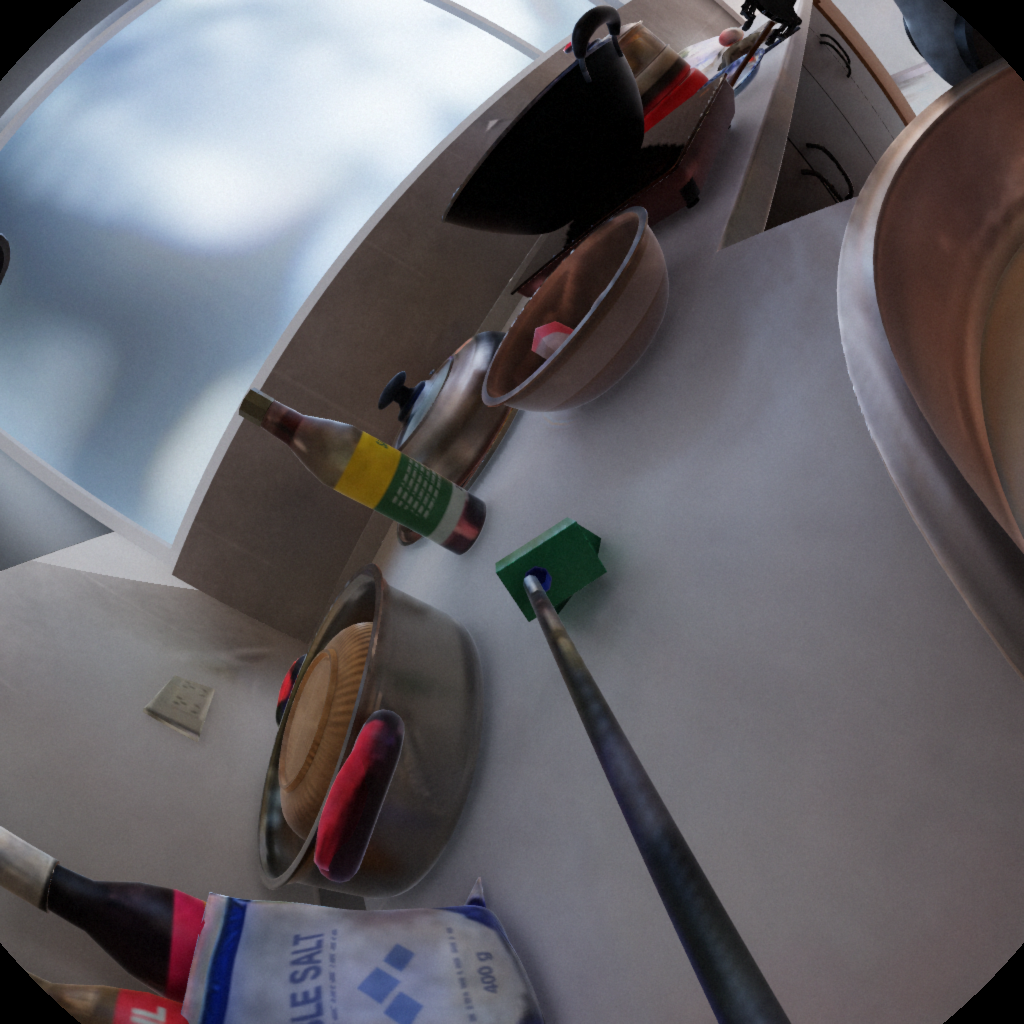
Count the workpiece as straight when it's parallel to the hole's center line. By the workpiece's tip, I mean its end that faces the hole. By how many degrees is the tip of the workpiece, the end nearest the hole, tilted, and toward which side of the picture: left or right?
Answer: 1.8° to the left
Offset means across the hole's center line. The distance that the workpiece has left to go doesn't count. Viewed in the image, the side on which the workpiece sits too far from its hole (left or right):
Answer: Left
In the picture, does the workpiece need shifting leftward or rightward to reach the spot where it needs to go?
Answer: It needs shifting rightward.
